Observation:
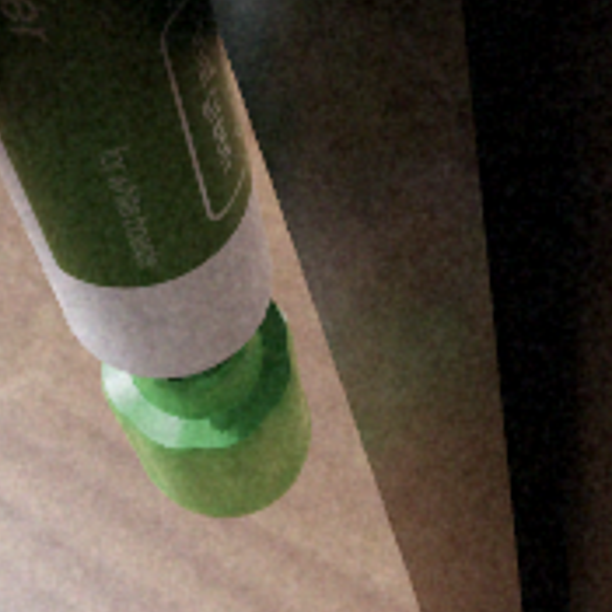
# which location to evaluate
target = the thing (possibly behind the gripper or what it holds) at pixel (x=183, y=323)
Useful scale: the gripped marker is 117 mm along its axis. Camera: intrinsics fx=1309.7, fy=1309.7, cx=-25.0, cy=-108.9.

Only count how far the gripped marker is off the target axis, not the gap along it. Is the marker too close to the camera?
No.
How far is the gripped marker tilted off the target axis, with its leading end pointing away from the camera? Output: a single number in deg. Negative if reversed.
-8
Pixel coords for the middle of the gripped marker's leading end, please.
x=166, y=279
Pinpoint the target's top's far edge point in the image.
x=162, y=264
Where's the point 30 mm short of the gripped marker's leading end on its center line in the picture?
x=86, y=44
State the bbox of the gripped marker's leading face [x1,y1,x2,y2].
[62, 188, 274, 381]
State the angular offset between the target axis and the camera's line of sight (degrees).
21°
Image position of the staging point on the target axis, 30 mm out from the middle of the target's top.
x=122, y=158
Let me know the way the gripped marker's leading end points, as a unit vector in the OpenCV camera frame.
[0.27, 0.71, 0.65]
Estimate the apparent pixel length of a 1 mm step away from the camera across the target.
12.1
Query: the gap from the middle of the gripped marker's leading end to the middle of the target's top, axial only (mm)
4.6 mm
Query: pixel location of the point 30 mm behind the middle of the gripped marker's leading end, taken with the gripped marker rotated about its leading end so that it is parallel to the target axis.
x=99, y=98
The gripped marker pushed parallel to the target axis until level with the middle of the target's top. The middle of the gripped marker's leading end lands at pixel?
x=174, y=301
